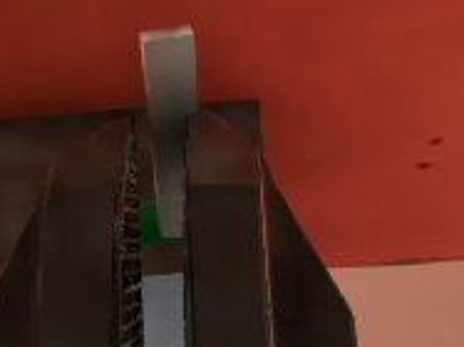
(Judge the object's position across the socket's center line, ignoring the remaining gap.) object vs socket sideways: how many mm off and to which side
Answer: 3.9 mm, right

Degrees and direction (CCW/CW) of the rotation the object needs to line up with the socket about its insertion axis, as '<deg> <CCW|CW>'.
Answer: 13 CW

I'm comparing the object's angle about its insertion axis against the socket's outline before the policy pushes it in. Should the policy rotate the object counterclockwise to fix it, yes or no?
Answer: No.

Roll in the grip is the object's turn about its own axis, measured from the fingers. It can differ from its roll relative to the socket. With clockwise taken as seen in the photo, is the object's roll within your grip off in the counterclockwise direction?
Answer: Yes

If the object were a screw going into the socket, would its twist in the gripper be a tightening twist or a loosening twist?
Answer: It would be a loosening twist of 14 degrees.

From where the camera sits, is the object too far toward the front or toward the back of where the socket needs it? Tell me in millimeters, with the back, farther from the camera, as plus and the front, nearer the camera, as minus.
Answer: -4.8 mm

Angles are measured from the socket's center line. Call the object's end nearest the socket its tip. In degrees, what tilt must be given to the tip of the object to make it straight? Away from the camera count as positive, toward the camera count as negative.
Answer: +9°

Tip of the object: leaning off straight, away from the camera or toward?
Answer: Toward

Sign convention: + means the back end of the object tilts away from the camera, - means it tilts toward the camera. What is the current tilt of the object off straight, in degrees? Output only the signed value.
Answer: +9
